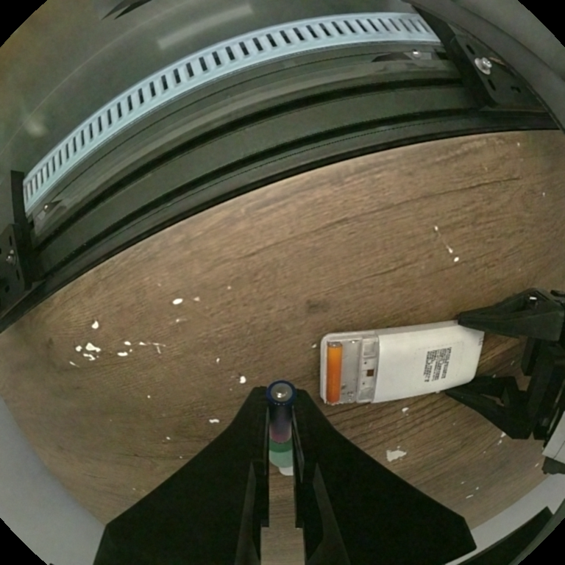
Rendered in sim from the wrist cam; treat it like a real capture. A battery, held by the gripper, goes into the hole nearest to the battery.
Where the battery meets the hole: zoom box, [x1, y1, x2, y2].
[240, 390, 360, 510]
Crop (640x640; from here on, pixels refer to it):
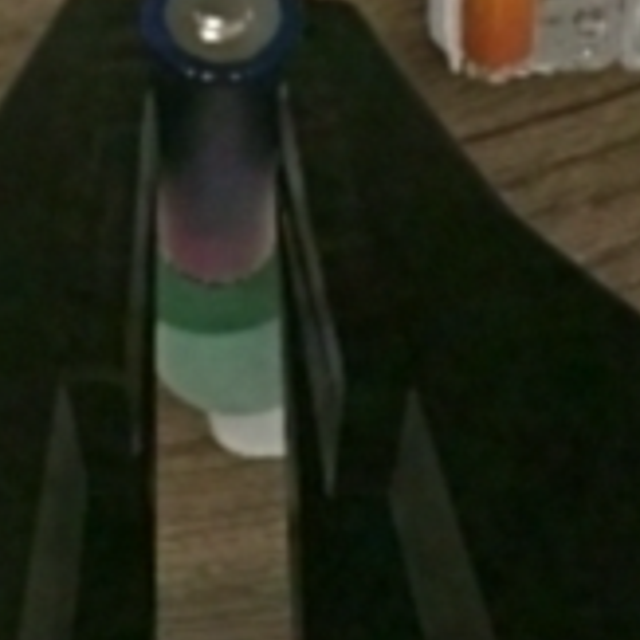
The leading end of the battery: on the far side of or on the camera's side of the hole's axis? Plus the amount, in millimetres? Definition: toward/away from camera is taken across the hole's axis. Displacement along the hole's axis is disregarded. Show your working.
Leading end at (217, 233), hole at (217, 235)
Gap along the axis ≈ 19.2 mm
Pushed straight in, it lands at (233, 297)
Its miss has a component of 64.2 px towards the camera
Scale that way ≈ 8.65 px/mm
Offset = 64.2 / 8.65 = 7.4 mm
So: camera's side, 7.4 mm
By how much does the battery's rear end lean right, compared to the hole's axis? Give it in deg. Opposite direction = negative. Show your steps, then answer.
Leading end at (217, 233)
30 mm back along its center line: (220, 99)
If it were straight, that would be at (183, 87)
The difference has a component of 33.9 px right
At about 14.01 px/mm, that's 33.9 / 14.01 = 2.4 mm
Its rear end leans asin(2.4 / 30) = 5° that way, so its leading end points left
So: +5
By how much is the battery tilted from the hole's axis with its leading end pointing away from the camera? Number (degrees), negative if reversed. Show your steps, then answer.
If it were straight, the battery would be seen about 22° from end-on
It's seen about 19° from end-on
Its rear end leans 22 - 19 = 3° towards the camera, so its leading end points away from the camera
So: +3
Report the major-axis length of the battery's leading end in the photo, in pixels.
115 px
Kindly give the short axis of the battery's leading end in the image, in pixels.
101 px
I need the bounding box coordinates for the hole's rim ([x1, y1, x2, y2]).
[161, 186, 273, 285]
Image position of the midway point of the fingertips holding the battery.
(221, 68)
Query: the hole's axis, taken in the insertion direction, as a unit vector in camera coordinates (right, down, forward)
[0.08, 0.82, 0.57]
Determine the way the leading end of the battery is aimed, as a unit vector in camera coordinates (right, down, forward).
[-0.01, 0.80, 0.60]
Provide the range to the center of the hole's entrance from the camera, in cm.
14.8 cm
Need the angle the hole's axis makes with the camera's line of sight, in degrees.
22°
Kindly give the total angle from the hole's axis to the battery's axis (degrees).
5°
